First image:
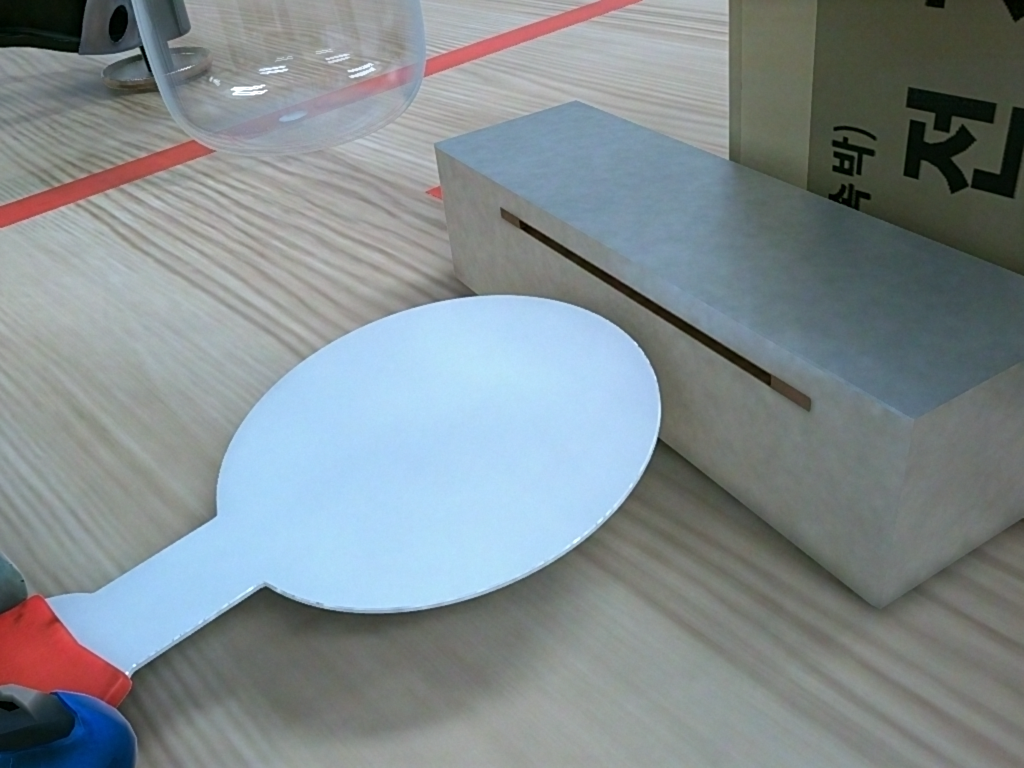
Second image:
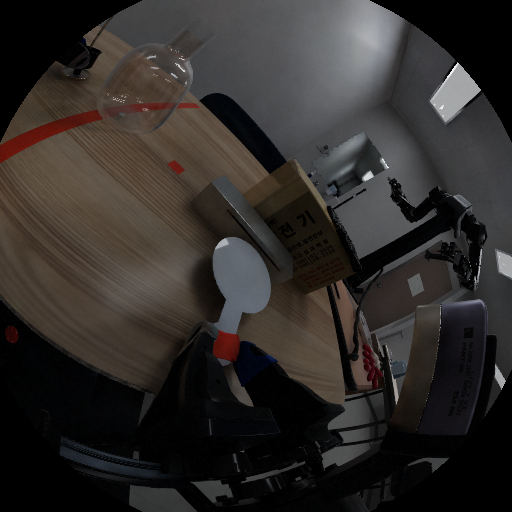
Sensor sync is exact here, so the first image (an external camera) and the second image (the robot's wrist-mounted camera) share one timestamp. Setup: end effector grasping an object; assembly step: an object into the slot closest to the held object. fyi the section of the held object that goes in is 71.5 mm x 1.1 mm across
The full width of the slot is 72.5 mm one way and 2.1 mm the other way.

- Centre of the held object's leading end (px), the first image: (602, 319)
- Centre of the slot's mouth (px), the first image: (624, 289)
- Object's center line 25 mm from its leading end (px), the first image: (488, 391)
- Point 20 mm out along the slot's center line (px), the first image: (527, 327)
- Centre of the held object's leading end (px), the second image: (253, 248)
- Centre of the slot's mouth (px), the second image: (255, 242)
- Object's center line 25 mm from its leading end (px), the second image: (247, 265)
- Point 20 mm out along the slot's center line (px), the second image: (251, 252)
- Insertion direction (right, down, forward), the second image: [0.17, -0.54, 0.82]
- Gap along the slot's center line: 6 mm
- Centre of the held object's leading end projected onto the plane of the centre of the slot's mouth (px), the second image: (254, 244)
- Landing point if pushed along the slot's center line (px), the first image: (632, 306)

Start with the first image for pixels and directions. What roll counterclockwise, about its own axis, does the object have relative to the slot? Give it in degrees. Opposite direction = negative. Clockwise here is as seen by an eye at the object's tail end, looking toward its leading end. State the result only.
0

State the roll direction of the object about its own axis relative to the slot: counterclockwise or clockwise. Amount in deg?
0°

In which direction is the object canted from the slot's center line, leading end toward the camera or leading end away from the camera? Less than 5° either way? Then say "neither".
neither

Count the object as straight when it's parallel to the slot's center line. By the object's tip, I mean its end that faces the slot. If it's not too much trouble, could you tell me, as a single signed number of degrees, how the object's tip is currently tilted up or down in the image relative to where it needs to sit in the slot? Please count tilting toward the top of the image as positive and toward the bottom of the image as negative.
+9°

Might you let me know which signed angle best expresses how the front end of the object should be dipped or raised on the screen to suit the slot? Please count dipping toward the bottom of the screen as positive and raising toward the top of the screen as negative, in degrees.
+9°

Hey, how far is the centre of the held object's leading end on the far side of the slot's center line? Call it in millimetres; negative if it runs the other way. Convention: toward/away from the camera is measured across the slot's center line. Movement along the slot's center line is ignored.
0

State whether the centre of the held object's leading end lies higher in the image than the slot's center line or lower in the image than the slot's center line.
Lower
